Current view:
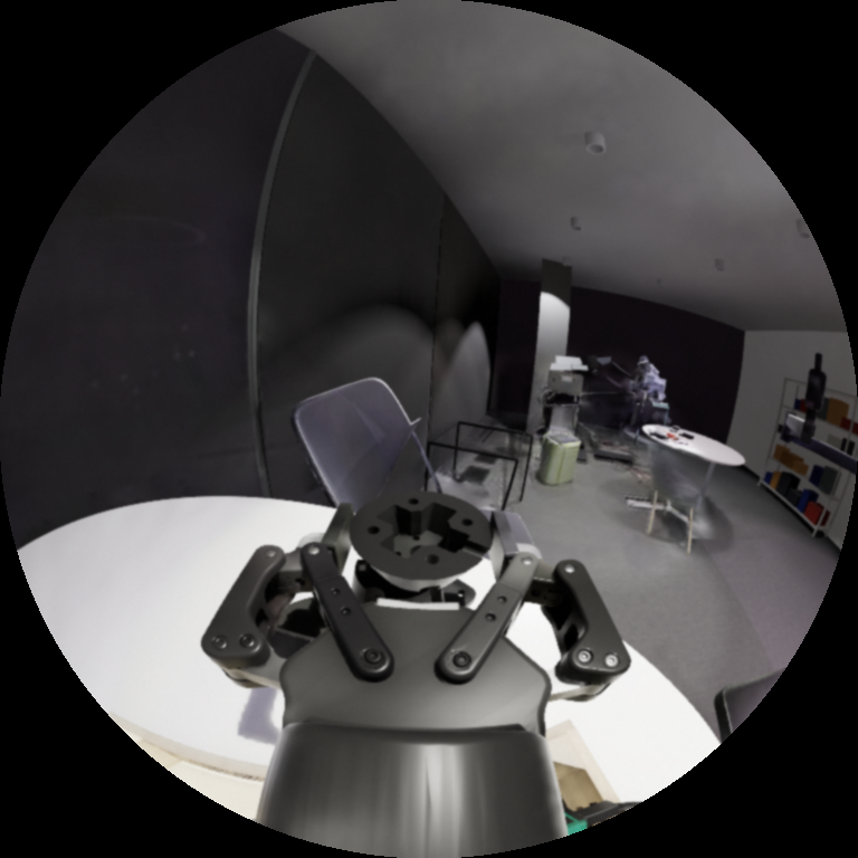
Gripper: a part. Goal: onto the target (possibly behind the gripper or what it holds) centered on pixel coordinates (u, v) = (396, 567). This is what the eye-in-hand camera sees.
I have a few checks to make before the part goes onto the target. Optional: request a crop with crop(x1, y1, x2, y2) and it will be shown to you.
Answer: crop(270, 480, 530, 740)
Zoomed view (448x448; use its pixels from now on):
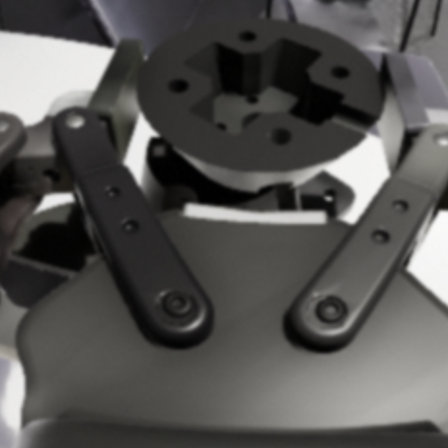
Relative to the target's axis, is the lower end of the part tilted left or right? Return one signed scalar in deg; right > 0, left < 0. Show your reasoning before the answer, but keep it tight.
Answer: Lower end at [258, 138]
20 mm back along its center line: [260, 92]
If it were straight, that would be at [261, 91]
The difference has a component of 0.6 px left
At about 3.29 px/mm, that's 0.6 / 3.29 = 0.2 mm
Its top leans asin(0.2 / 20) = 1° that way, so its lower end points right
=> 1
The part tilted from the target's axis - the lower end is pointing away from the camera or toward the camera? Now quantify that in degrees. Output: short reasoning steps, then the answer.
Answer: If it were straight, the part would be seen about 47° from end-on
It's seen about 46° from end-on
Its top leans 47 - 46 = 1° toward the camera, so its lower end points away from the camera
=> Away, 1°
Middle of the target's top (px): [218, 151]
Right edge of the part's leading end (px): [332, 138]
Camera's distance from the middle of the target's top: 17.3 cm
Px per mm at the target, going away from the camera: 2.1
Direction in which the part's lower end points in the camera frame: [-0.05, 0.95, 0.32]
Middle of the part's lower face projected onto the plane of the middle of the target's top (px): [257, 147]
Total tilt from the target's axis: 1°
